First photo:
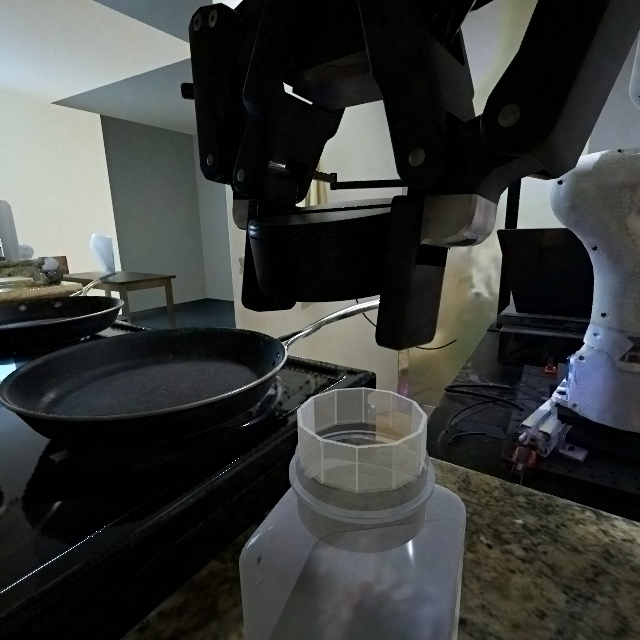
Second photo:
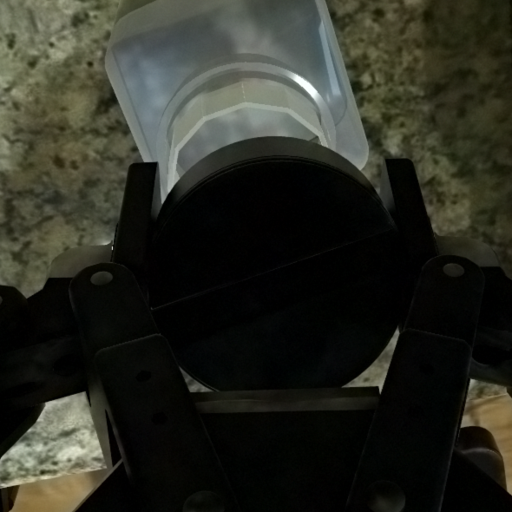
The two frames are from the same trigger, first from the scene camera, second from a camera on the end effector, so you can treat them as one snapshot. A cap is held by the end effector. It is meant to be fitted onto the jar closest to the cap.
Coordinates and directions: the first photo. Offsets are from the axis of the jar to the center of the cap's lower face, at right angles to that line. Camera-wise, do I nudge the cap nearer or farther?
farther

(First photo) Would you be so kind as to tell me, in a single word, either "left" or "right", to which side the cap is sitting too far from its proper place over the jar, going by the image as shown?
left

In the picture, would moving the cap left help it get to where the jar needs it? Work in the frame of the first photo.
No

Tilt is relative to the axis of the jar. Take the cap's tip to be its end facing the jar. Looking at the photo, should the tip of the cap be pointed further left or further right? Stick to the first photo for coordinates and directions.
It should be pointed further left.

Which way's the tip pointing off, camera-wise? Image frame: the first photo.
Away from the camera.

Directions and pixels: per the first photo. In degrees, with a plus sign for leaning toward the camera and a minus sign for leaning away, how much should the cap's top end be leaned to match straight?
-9°

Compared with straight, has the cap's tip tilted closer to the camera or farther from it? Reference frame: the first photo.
Farther from the camera.
